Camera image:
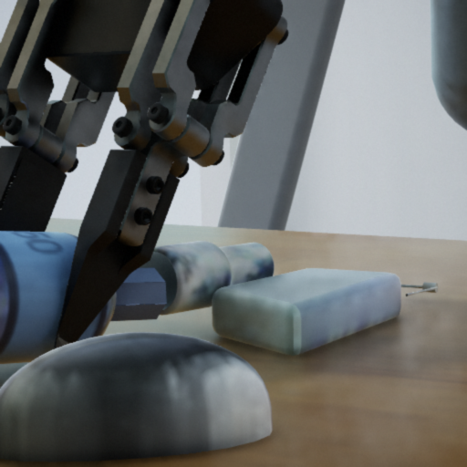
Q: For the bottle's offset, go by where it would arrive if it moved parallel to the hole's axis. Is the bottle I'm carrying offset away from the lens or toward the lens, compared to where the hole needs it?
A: It's offset toward the lens.
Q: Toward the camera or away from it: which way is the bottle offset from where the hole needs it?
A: Toward
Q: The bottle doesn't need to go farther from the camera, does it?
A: Yes, it does.
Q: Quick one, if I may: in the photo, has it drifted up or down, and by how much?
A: Down, 4 mm
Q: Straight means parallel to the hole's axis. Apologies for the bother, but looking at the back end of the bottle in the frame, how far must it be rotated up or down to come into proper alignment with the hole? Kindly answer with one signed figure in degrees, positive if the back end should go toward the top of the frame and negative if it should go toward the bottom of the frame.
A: -5.7°
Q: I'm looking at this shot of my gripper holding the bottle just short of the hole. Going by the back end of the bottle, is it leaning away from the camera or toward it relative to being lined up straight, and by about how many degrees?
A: Toward the camera, 1.5°
